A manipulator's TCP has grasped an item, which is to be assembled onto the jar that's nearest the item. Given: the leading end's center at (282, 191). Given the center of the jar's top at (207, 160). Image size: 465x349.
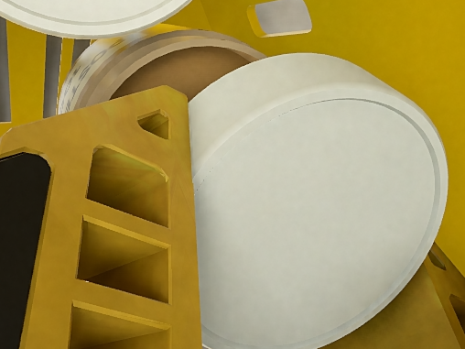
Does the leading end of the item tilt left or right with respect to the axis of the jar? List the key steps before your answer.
Leading end at (282, 191)
10 mm back along its center line: (305, 220)
If it were straight, that would be at (304, 208)
The difference has a component of 1.8 px right
At about 5.29 px/mm, that's 1.8 / 5.29 = 0.3 mm
Its tail end leans asin(0.3 / 10) = 2° that way, so its leading end points left
So: left

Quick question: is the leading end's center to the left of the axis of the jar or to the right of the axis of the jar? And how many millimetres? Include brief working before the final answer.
Leading end at (282, 191), jar at (207, 160)
Gap along the axis ≈ 14.7 mm
Pushed straight on, it lands at (254, 171)
Its miss has a component of 47.4 px right
Scale that way ≈ 4.68 px/mm
Offset = 47.4 / 4.68 = 10.1 mm
So: right, 10.1 mm

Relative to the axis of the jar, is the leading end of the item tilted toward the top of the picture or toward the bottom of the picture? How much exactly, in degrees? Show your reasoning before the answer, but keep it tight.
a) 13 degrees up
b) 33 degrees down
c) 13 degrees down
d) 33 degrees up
Leading end at (282, 191)
10 mm back along its center line: (305, 220)
If it were straight, that would be at (304, 208)
The difference has a component of 12.8 px toward the bottom of the picture
At about 5.46 px/mm, that's 12.8 / 5.46 = 2.3 mm
Its tail end leans asin(2.3 / 10) = 13° that way, so its leading end points toward the top of the picture
So: a

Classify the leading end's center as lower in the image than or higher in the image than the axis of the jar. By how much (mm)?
lower, 3.5 mm
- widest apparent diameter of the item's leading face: 293 px
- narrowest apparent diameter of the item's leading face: 226 px
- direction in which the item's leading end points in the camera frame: [-0.42, -0.43, 0.80]
